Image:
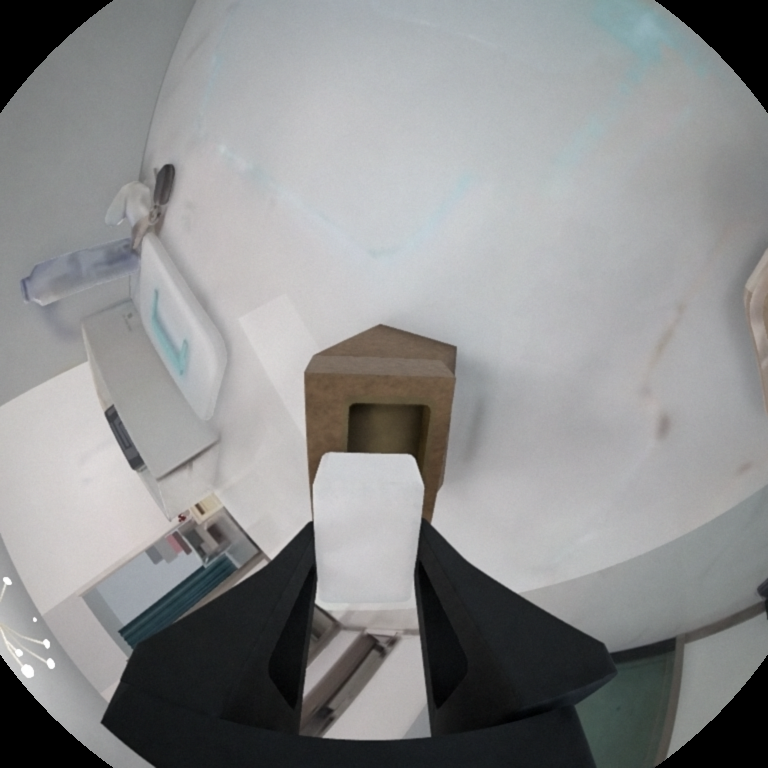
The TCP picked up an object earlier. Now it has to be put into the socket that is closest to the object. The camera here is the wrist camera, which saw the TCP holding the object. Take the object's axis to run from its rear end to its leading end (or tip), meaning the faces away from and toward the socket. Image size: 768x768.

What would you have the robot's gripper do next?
Tilt the object's rear end 9.3° farther from the camera, pivoting on its leading end. Shift the object 10.0 mm right and 4.2 mm closer to the camera. Then guide it straight in.
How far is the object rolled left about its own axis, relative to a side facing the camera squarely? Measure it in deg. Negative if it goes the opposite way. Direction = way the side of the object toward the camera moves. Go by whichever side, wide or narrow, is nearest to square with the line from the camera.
-0.6
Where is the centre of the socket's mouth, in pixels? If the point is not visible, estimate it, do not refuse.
[384, 460]
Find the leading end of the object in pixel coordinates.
[365, 515]
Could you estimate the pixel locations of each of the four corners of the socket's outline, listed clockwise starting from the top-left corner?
[345, 402], [431, 404], [417, 505], [345, 505]
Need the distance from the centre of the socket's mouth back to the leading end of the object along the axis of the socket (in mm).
31.4
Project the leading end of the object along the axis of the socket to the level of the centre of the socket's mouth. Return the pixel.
[363, 469]
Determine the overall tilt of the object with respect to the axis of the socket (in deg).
9.4
